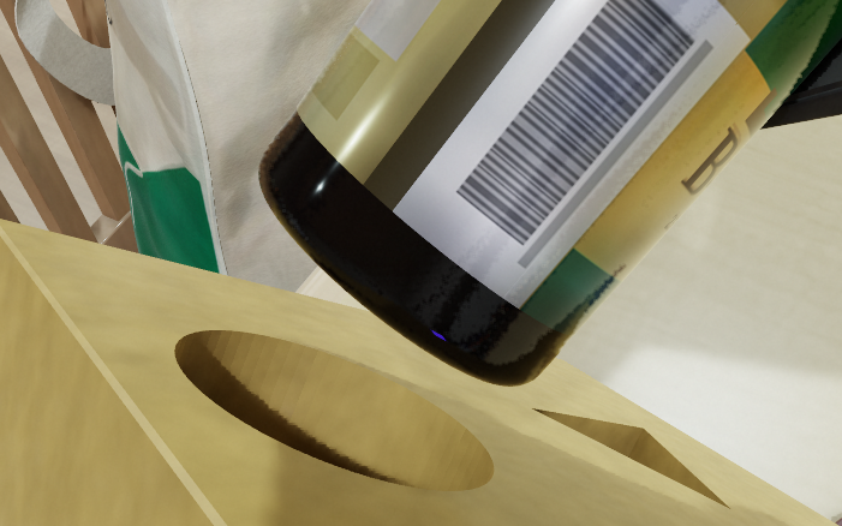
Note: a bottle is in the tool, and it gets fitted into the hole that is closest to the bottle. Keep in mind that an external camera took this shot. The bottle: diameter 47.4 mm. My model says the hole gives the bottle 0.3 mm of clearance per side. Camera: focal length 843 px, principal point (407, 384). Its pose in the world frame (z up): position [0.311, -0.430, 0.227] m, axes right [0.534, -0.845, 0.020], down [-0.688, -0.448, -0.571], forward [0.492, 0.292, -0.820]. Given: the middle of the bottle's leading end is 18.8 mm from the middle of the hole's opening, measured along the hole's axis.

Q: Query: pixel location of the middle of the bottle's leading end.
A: (391, 281)
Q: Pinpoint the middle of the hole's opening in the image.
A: (340, 402)
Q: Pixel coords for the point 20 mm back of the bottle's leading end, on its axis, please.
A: (484, 164)
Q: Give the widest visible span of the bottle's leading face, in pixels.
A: 337 px
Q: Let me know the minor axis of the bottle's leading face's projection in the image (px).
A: 71 px
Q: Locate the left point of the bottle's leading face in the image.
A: (257, 176)
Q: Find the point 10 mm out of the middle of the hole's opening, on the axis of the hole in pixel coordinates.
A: (366, 339)
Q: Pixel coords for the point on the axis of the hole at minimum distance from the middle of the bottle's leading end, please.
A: (390, 281)
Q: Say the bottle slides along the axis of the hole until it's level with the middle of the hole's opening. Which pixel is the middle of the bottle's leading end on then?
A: (341, 402)
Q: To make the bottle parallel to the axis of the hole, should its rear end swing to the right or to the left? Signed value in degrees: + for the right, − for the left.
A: -15.6
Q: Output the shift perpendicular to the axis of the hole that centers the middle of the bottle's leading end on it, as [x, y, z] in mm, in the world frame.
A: [-0.3, 0.0, 0.3]
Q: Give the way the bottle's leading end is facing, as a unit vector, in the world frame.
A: [-0.69, 0.28, -0.67]
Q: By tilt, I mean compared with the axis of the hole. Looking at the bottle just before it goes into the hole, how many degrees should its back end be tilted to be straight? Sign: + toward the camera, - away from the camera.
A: -4.3°
